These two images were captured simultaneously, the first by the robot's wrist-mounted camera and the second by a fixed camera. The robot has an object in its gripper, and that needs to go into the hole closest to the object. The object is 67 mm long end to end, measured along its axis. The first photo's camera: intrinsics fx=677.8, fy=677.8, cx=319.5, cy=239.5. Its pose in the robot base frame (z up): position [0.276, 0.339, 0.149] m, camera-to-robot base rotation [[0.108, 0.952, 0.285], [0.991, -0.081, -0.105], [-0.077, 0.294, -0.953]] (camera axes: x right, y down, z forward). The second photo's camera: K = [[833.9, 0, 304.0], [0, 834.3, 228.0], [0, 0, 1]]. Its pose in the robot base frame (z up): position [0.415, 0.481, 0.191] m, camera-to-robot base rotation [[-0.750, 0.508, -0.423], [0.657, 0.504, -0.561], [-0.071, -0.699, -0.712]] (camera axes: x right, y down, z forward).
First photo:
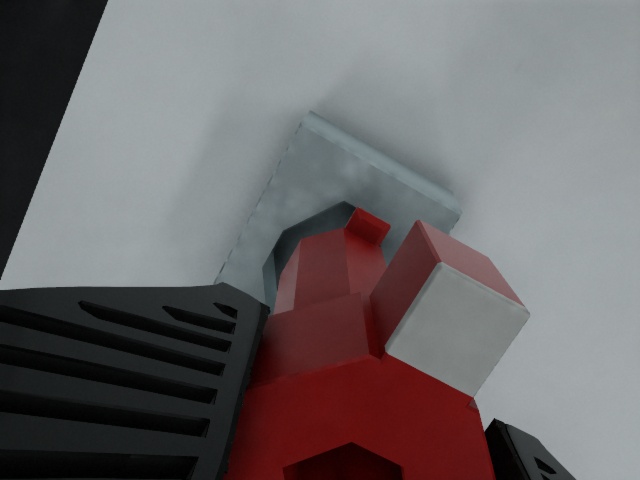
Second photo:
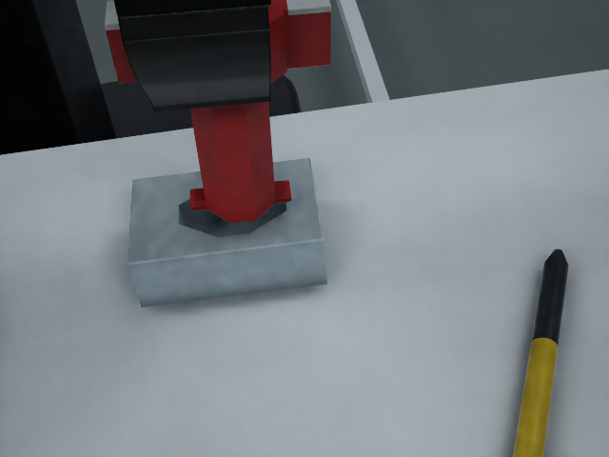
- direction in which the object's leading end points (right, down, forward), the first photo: [0.00, -0.29, 0.96]
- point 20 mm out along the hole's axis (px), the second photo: (222, 156)
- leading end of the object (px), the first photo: (336, 275)
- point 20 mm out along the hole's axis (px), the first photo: (313, 315)
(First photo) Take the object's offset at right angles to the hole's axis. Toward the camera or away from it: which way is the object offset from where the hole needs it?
Toward
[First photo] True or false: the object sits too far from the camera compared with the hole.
False
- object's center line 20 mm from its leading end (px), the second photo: (235, 150)
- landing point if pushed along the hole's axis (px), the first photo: (337, 268)
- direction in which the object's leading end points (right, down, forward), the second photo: [0.02, 0.66, 0.75]
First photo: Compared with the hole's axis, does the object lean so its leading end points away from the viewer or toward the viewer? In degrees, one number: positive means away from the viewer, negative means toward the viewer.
1
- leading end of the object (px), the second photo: (241, 200)
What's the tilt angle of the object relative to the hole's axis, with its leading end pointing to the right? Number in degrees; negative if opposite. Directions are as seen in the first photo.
-4
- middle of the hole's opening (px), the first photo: (321, 276)
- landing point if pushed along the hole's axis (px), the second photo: (243, 210)
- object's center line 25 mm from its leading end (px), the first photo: (338, 328)
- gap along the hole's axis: 4 mm
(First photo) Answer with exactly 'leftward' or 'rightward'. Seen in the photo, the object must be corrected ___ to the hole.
leftward
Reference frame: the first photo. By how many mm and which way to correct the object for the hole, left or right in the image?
3 mm left
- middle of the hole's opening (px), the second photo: (232, 207)
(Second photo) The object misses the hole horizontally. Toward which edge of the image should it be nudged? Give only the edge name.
left
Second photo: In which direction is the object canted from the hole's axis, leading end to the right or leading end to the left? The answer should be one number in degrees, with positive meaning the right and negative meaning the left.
-2
